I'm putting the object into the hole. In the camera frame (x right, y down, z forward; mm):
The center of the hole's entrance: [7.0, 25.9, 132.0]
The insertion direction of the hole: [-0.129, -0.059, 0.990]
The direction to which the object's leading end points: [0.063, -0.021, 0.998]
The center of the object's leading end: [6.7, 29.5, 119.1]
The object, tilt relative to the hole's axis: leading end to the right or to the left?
Right
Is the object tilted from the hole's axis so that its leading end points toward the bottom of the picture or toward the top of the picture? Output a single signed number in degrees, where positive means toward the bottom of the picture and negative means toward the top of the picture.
+2
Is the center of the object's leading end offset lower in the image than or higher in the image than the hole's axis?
Lower
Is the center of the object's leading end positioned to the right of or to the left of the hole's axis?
Left
